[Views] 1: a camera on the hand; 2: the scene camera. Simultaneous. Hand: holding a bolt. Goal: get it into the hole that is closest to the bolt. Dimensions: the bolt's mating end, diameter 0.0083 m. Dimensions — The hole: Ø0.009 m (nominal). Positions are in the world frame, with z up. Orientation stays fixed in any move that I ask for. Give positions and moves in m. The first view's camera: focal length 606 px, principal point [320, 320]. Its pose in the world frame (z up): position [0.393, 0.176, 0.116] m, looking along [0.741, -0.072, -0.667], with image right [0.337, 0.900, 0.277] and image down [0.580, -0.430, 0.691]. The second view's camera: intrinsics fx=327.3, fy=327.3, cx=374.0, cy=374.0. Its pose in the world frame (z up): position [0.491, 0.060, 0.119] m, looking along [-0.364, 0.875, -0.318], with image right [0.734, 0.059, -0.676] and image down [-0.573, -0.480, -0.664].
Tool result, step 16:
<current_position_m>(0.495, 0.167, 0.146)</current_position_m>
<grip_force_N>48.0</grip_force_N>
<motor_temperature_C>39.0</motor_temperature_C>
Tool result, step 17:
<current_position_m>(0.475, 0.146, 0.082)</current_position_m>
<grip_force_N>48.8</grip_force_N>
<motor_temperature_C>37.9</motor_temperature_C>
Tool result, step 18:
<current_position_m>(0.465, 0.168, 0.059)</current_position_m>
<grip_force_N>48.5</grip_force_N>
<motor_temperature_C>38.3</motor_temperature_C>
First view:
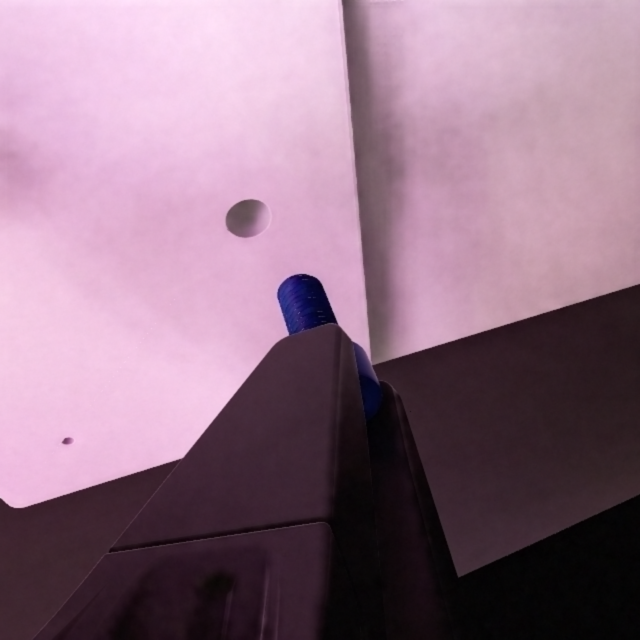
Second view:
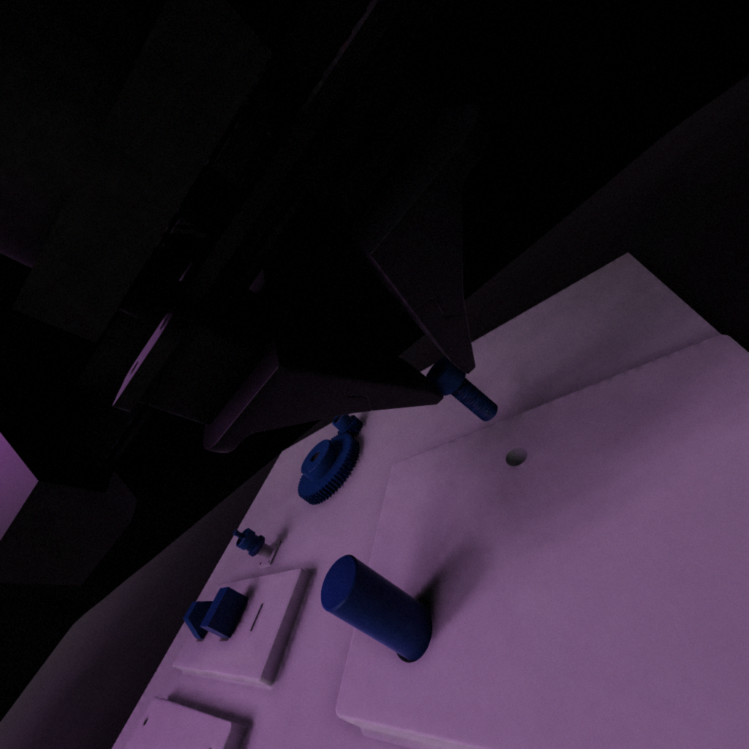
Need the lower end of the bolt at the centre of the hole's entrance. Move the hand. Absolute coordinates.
(0.462, 0.164, 0.037)
